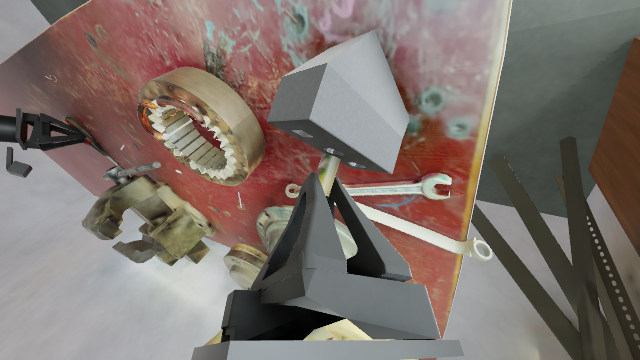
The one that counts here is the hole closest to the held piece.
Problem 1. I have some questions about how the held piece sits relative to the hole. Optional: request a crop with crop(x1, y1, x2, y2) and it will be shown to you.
crop(290, 120, 390, 220)
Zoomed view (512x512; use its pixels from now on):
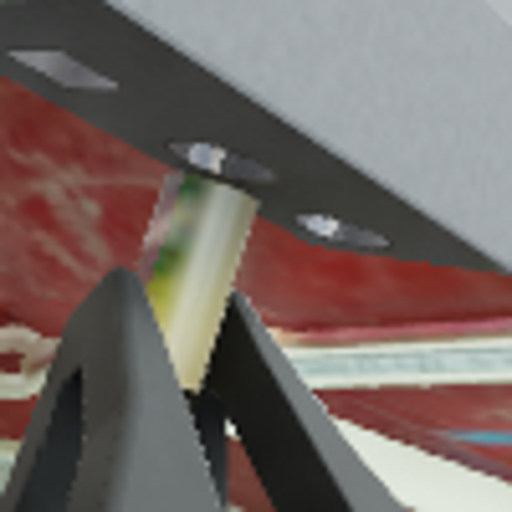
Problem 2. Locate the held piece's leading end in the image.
(211, 189)
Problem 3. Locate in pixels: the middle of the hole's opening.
(221, 161)
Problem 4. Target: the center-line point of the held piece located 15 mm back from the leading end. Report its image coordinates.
(179, 293)
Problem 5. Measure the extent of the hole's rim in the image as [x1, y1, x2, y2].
[170, 141, 272, 181]
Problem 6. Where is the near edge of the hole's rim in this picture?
(225, 149)
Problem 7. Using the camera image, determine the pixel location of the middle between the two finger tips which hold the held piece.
(154, 301)
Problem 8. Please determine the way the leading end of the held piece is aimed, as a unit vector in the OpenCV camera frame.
[0.30, -0.95, 0.06]
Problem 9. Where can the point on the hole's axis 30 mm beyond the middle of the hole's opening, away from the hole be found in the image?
(152, 381)
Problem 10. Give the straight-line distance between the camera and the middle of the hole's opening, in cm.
14.9 cm
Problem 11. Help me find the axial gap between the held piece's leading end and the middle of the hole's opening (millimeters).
2.2
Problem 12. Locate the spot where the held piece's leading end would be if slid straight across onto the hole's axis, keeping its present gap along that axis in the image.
(216, 177)
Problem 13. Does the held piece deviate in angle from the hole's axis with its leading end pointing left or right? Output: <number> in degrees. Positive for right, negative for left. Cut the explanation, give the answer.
0
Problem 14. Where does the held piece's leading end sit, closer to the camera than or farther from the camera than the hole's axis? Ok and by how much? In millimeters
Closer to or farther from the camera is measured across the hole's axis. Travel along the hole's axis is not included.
Unclear from this view: probably between 2.0 mm farther and 15.0 mm farther. A closer look or another angle would help.
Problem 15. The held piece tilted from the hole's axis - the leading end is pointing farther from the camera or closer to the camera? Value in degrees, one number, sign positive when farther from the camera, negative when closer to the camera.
-1
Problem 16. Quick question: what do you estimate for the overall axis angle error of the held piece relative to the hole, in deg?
1
